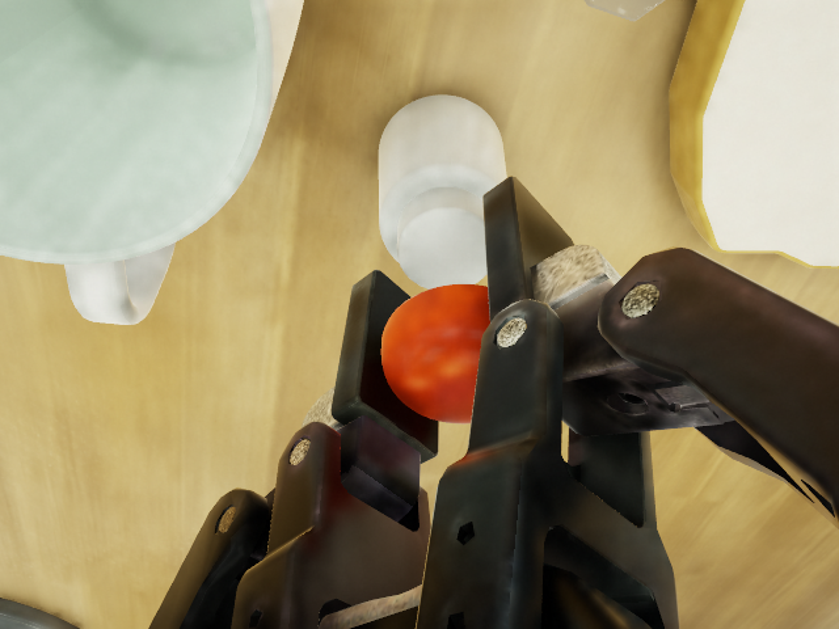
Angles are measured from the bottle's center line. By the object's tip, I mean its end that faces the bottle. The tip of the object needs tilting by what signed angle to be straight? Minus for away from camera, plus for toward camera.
-5.4°

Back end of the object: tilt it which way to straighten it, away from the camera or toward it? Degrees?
Toward the camera, 5.4°

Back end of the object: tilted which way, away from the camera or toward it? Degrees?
Away from the camera, 5.4°

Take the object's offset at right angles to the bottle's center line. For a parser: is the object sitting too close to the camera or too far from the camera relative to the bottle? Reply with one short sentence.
It is too far from the camera.

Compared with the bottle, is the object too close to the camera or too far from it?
Too far

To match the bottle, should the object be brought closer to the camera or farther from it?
Closer

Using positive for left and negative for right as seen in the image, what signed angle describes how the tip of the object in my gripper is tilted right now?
-2.4°

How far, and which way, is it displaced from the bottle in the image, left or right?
1.8 mm right
